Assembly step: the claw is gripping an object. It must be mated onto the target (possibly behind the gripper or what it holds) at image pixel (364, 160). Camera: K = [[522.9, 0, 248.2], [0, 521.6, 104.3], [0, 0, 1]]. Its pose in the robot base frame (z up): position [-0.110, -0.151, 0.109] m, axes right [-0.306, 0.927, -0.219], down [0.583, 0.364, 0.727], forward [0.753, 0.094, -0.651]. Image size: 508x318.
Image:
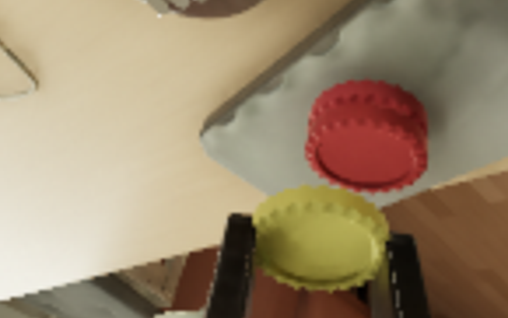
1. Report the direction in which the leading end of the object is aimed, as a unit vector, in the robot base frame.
[0.19, -0.04, -0.98]
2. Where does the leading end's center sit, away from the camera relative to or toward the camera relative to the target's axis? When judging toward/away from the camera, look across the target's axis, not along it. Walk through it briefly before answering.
Leading end at [318, 230], target at [364, 160]
Gap along the axis ≈ 25.0 mm
Pushed straight on, it lands at [330, 146]
Its miss has a component of 9.1 px toward the camera
Scale that way ≈ 2.31 px/mm
Offset = 9.1 / 2.31 = 3.9 mm
Answer: toward
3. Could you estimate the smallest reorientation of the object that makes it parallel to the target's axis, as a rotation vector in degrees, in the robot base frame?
[2, 11, 0]
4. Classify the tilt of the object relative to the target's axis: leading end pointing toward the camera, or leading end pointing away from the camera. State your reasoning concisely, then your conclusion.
Leading end at [318, 230]
10 mm back along its center line: [317, 267]
If it were straight, that would be at [311, 270]
The difference has a component of 3.2 px toward the camera
At about 2.04 px/mm, that's 3.2 / 2.04 = 1.6 mm
Its tail end leans asin(1.6 / 10) = 9° that way, so its leading end points away from the camera
Answer: away
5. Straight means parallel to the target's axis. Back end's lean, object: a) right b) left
a
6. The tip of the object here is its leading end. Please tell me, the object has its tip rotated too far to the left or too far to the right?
Too far to the left.
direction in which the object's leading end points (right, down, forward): [0.12, -0.62, 0.78]
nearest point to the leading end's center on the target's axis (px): [356, 245]
